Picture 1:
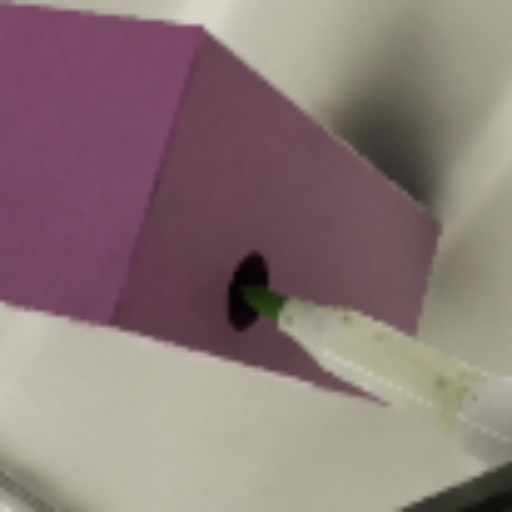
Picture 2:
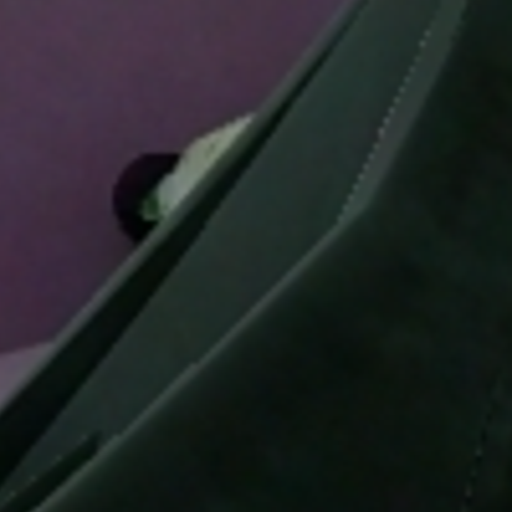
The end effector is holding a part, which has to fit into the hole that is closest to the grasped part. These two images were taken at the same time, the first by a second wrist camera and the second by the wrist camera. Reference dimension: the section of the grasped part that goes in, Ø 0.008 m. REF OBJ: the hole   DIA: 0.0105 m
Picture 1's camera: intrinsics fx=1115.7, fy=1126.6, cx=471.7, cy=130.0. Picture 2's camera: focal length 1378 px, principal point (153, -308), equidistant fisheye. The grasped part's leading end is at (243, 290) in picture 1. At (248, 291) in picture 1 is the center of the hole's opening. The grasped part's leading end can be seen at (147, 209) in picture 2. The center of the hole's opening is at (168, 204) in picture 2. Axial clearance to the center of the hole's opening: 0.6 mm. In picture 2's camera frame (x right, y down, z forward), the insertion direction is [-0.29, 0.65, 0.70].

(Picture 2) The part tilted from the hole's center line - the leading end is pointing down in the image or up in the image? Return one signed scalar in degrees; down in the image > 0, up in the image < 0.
-12
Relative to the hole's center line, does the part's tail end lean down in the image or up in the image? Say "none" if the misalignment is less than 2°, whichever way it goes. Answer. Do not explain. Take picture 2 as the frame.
Down
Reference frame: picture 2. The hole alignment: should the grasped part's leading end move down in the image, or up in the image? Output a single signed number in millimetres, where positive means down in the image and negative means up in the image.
-1.1
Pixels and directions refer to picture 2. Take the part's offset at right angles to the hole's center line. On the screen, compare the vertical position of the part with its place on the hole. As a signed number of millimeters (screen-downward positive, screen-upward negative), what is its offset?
+1.1 mm
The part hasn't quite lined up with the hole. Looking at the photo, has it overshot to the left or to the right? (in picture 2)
It has overshot to the left.
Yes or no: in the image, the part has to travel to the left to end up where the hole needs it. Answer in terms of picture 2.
No
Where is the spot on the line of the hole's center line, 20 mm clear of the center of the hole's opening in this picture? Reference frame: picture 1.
(383, 319)
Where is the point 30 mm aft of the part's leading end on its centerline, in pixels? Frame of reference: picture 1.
(437, 389)
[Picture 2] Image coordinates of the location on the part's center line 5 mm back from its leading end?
(170, 202)
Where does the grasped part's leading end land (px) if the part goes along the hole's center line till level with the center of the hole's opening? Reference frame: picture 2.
(145, 212)
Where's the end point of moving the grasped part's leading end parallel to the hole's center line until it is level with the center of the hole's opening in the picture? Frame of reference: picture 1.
(239, 289)
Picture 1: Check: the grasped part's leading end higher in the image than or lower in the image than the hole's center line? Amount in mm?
0.0 mm
